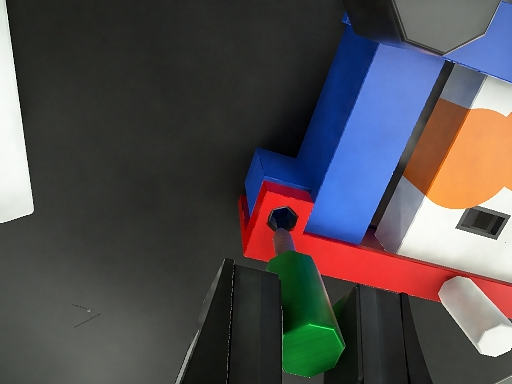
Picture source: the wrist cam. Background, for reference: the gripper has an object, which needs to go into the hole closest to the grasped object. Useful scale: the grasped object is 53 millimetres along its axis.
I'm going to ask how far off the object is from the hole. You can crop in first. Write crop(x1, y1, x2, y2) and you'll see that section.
crop(220, 200, 320, 300)
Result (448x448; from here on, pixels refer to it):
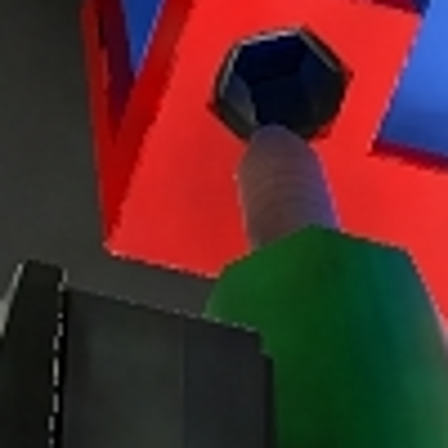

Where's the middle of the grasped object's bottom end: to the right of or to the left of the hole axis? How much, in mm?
1.7 mm left

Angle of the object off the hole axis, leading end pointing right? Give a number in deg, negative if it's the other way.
1

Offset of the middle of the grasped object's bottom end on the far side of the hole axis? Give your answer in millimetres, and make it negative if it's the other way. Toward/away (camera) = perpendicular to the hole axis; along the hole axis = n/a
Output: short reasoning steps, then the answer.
Leading end at (271, 140), hole at (280, 89)
Gap along the axis ≈ 1.7 mm
Pushed straight in, it lands at (268, 129)
Its miss has a component of 35.7 px to the far side
Scale that way ≈ 12.48 px/mm
Offset = 35.7 / 12.48 = 2.9 mm
=> 2.9

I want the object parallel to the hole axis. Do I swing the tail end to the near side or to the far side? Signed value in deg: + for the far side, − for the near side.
1
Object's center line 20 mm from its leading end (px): (307, 292)
